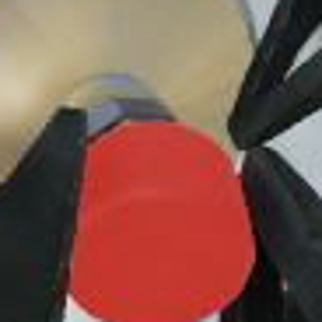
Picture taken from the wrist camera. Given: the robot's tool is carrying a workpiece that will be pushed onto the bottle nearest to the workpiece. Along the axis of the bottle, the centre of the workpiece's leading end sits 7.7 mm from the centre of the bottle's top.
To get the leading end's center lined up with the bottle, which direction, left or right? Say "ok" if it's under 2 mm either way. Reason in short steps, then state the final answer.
Leading end at (152, 190), bottle at (140, 176)
Gap along the axis ≈ 7.7 mm
Pushed straight on, it lands at (143, 176)
Its miss has a component of 3.0 px right
Scale that way ≈ 5.01 px/mm
Offset = 3.0 / 5.01 = 0.6 mm
So: ok
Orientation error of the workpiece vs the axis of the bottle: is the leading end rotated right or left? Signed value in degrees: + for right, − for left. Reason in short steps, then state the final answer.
Leading end at (152, 190)
20 mm back along its center line: (156, 268)
If it were straight, that would be at (180, 235)
The difference has a component of 23.0 px left
At about 6.27 px/mm, that's 23.0 / 6.27 = 3.7 mm
Its back end leans asin(3.7 / 20) = 11° that way, so its leading end points right
So: +11
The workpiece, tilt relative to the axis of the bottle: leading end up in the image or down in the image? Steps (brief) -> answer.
Leading end at (152, 190)
20 mm back along its center line: (156, 268)
If it were straight, that would be at (180, 235)
The difference has a component of 33.6 px down in the image
At about 5.87 px/mm, that's 33.6 / 5.87 = 5.7 mm
Its back end leans asin(5.7 / 20) = 17° that way, so its leading end points up in the image
So: up
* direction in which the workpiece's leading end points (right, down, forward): [-0.08, -0.52, 0.85]
